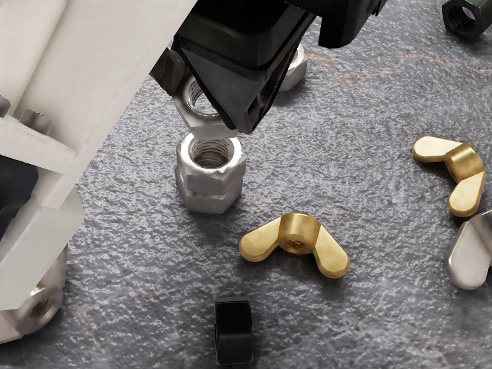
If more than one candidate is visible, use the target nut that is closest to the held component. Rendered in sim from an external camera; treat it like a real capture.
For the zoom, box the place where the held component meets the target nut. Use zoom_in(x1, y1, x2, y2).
zoom_in(120, 40, 270, 190)
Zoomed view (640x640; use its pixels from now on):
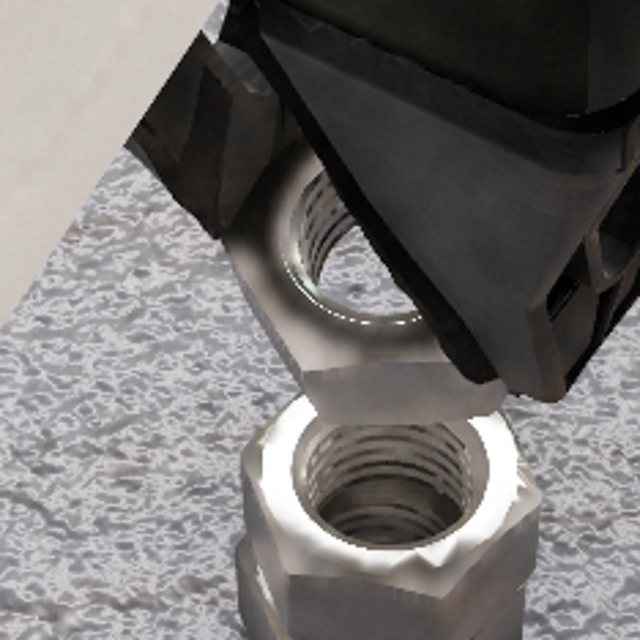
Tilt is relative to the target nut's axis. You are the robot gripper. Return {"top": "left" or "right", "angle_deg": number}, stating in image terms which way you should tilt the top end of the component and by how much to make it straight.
{"top": "right", "angle_deg": 8}
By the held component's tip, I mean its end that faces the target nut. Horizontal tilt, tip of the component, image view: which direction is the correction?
Left
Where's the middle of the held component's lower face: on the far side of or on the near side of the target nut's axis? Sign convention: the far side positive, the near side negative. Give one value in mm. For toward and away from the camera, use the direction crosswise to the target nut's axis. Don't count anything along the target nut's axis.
2.8
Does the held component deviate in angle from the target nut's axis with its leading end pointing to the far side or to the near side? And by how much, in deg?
Far side, 13°
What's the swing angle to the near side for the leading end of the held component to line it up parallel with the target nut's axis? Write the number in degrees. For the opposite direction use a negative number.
13
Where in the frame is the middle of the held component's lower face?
(410, 294)
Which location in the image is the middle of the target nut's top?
(391, 469)
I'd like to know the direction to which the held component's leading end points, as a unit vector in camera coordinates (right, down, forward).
[0.09, 0.33, 0.94]
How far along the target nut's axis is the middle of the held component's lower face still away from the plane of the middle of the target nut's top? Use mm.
20.7 mm
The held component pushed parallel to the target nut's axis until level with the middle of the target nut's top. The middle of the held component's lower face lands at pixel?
(407, 443)
